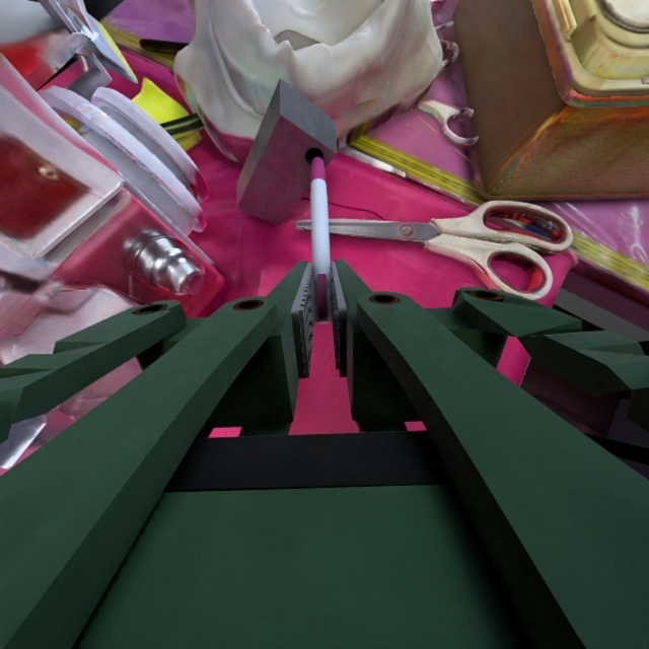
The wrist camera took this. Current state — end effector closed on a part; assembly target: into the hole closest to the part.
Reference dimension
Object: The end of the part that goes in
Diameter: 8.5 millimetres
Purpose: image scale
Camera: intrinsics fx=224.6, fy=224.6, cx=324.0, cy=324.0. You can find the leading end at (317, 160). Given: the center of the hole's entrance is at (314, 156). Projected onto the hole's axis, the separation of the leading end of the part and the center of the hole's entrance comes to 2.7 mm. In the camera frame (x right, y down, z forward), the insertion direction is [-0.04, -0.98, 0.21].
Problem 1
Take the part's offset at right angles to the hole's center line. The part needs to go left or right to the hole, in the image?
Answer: Left
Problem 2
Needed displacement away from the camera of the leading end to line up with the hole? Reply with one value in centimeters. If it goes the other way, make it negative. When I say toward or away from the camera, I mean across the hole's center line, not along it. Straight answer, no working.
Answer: 0.0
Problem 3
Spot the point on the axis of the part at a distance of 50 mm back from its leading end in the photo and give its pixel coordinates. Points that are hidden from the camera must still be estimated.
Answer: (320, 237)
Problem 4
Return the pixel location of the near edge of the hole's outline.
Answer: (313, 148)
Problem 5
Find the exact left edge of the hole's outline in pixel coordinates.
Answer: (305, 157)
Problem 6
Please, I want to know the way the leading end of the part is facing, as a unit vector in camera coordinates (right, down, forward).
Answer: [-0.04, -0.98, 0.21]
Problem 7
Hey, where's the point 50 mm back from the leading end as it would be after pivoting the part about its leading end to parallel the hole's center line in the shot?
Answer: (320, 237)
